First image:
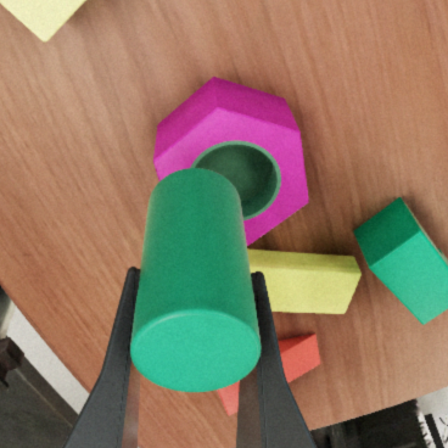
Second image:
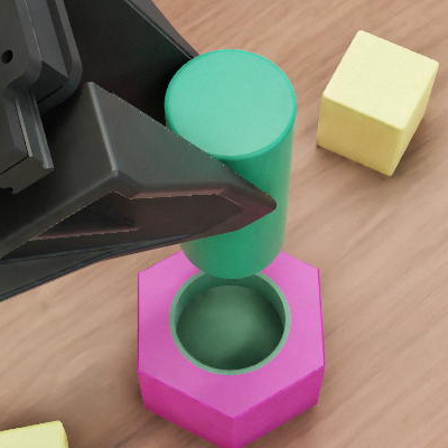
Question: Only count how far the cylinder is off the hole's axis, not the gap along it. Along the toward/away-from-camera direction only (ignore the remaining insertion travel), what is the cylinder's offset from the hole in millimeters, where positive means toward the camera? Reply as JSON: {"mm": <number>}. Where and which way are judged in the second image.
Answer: {"mm": -15.8}
